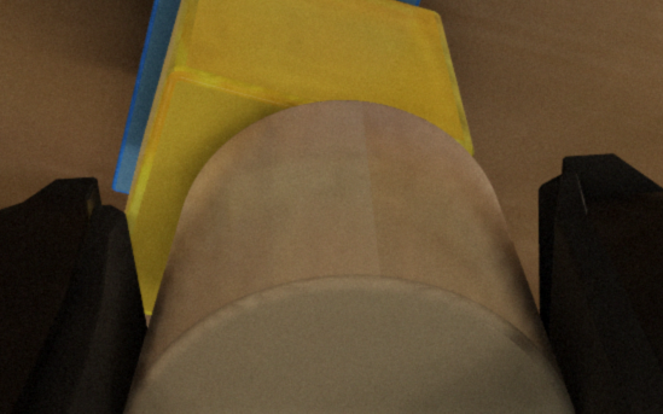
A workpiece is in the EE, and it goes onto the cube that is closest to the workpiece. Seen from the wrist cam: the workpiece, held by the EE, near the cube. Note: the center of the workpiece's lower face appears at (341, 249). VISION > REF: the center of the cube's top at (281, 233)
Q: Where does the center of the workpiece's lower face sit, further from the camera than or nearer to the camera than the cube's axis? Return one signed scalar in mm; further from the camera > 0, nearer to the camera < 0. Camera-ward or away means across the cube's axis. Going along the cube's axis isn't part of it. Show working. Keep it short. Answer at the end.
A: Leading end at (341, 249), cube at (281, 233)
Gap along the axis ≈ 3.8 mm
Pushed straight on, it lands at (340, 223)
Its miss has a component of 8.6 px nearer to the camera
Scale that way ≈ 8.16 px/mm
Offset = 8.6 / 8.16 = 1.1 mm
Final answer: -1.1
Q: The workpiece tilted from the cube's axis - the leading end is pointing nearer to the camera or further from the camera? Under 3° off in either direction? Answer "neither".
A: further
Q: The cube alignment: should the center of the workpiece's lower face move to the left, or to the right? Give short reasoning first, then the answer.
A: Leading end at (341, 249), cube at (281, 233)
Gap along the axis ≈ 3.8 mm
Pushed straight on, it lands at (340, 223)
Its miss has a component of 58.5 px to the right
Scale that way ≈ 10.45 px/mm
Offset = 58.5 / 10.45 = 5.6 mm
Final answer: left
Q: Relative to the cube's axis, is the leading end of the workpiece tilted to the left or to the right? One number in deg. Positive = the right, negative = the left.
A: 1
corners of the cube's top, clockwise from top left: (166, 64), (482, 150), (373, 367), (98, 309)
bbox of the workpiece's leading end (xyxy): [177, 99, 503, 382]
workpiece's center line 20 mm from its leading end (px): (347, 385)
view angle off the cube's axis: 39°
